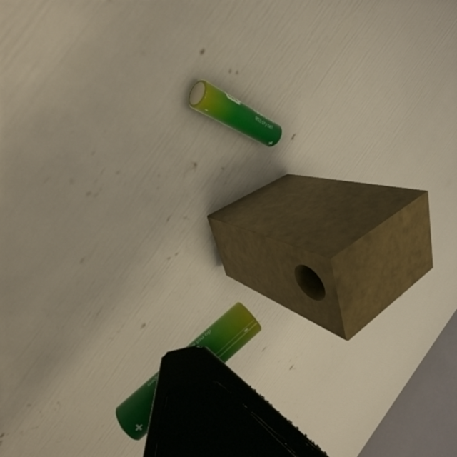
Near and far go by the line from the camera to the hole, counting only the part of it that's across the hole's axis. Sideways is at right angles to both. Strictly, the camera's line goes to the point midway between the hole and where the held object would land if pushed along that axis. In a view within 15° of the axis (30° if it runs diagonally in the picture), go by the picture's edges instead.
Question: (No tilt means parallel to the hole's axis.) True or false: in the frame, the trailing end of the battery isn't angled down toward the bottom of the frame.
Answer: False
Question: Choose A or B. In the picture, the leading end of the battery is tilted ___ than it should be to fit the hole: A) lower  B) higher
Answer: B
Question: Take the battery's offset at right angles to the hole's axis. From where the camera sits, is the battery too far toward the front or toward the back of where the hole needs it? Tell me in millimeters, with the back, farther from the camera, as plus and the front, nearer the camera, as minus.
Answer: -6 mm
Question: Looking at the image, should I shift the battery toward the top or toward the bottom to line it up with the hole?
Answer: Shift it toward the bottom of the image.
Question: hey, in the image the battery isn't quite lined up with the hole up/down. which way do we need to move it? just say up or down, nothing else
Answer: down
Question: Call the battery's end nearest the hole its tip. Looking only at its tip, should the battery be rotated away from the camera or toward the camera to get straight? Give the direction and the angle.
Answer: Away from the camera, 17°
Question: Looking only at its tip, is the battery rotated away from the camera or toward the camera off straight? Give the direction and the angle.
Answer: Toward the camera, 17°
